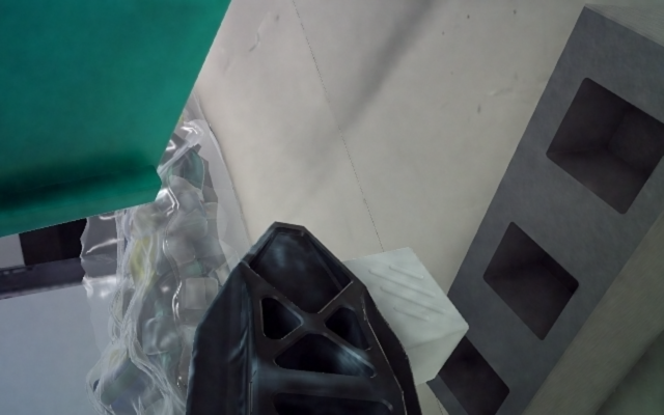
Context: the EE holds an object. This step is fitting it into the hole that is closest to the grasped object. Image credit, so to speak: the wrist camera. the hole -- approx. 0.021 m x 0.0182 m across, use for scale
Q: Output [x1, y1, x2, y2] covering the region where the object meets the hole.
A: [304, 55, 664, 415]
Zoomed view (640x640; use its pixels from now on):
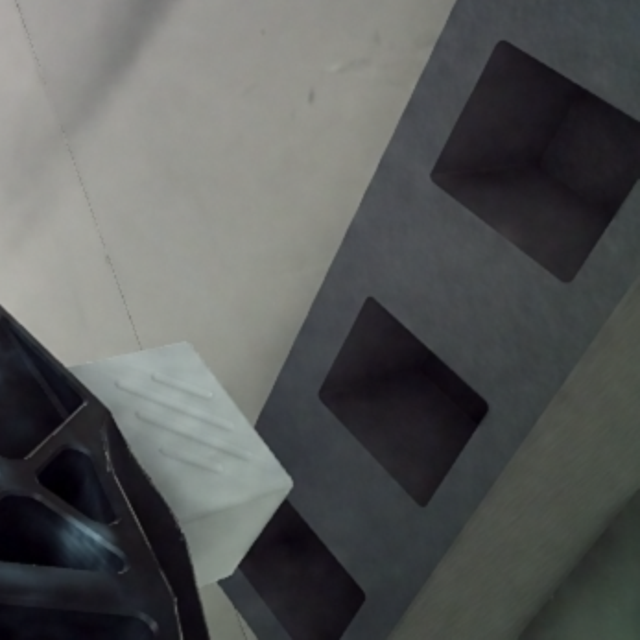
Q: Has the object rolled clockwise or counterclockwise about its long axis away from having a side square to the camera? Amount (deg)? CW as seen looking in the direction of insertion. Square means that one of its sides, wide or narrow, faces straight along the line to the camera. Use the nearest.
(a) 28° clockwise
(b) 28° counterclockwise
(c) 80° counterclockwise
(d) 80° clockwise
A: b
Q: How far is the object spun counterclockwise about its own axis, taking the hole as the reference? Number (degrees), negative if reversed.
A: -6
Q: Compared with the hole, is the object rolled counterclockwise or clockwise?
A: clockwise
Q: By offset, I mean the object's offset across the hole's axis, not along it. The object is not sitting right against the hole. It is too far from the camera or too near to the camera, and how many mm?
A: Too near to the camera, by 5 mm.
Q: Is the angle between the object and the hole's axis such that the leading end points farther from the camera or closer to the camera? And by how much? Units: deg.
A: 0°
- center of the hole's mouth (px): [395, 400]
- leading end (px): [211, 457]
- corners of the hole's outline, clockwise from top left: [368, 293], [491, 406], [423, 510], [316, 396]
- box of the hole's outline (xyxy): [316, 293, 491, 510]
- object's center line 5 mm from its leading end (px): [174, 467]
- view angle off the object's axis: 53°
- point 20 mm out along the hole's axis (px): [277, 433]
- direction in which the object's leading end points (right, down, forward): [0.85, -0.13, 0.51]
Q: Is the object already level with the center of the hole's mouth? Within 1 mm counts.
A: no
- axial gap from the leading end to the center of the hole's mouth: 34 mm
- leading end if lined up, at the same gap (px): [183, 459]
